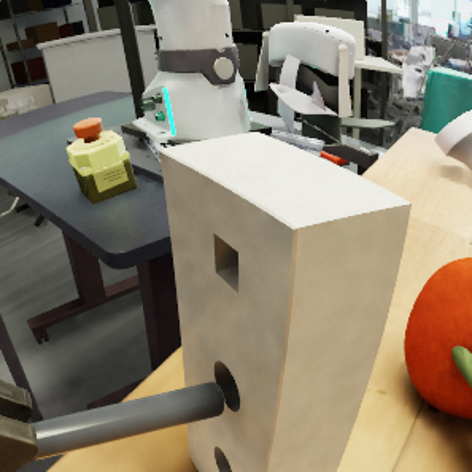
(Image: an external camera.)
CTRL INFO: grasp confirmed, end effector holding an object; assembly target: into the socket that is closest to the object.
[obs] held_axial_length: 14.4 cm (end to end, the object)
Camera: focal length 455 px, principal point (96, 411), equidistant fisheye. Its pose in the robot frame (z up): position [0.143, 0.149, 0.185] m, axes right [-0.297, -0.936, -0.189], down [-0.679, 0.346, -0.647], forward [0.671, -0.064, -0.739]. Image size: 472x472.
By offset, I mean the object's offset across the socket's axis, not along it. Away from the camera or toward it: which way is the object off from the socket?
away
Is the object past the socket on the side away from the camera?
Yes
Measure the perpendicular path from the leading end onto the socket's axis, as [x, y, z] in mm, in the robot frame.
[0.5, 0.0, 3.3]
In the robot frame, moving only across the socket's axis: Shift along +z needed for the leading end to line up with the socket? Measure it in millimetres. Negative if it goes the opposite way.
3.3
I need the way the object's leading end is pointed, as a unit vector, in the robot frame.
[-0.10, -0.99, -0.08]
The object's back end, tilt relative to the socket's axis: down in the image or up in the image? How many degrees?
Up, 7°
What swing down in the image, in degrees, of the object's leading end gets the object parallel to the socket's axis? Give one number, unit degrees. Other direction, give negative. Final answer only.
-7
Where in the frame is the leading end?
(220, 397)
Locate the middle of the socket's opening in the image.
(226, 386)
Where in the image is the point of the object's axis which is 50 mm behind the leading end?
(64, 434)
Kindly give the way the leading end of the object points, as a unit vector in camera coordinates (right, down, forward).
[0.97, -0.23, 0.06]
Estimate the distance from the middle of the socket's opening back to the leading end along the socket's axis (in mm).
2.5 mm
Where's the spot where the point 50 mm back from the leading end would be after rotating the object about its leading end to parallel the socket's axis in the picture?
(70, 454)
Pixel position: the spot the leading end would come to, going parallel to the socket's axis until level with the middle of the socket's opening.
(227, 394)
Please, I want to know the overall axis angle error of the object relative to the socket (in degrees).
7°
